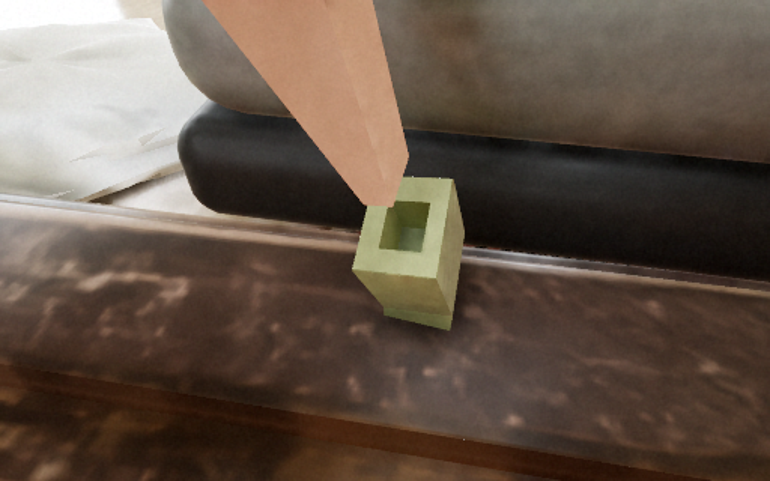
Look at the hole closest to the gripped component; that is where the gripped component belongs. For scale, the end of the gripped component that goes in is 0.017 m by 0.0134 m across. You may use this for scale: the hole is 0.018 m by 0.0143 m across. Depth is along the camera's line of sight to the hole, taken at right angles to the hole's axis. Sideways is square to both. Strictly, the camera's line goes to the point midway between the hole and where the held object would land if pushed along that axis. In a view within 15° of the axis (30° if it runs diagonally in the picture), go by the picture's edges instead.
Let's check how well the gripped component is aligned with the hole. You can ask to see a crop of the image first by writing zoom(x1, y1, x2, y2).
zoom(210, 0, 600, 390)
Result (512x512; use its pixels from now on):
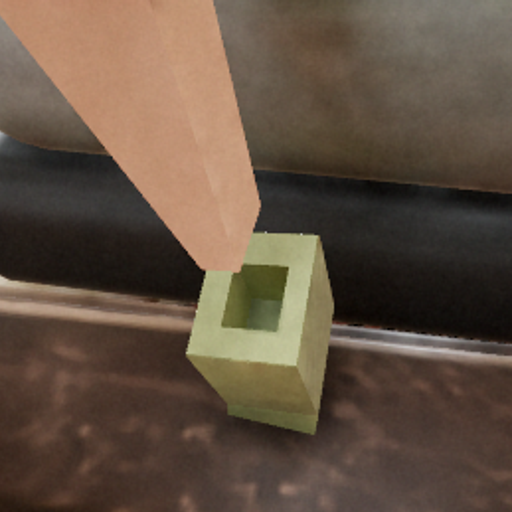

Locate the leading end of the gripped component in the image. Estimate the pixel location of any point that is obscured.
(231, 237)

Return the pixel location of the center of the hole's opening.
(255, 296)

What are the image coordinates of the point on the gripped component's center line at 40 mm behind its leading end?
(153, 79)

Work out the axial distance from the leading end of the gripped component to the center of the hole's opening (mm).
27.2 mm

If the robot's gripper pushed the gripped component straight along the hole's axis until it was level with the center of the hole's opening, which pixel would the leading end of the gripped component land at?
(258, 295)

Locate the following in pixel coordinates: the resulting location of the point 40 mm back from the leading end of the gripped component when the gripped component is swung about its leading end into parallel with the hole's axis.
(167, 95)

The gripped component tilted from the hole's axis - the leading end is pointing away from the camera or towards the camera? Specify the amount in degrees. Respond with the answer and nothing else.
Towards, 6.9°

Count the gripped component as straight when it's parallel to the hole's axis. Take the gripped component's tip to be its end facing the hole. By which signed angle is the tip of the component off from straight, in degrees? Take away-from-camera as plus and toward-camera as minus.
-6.9°

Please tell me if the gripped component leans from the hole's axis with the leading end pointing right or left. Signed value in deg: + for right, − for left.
1.2

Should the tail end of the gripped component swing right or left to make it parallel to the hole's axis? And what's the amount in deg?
Right, 1.2°

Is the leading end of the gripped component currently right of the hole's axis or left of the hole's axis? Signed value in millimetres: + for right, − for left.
0.8

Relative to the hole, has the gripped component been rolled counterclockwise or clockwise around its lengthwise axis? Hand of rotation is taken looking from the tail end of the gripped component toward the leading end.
Clockwise

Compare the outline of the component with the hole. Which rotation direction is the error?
Clockwise
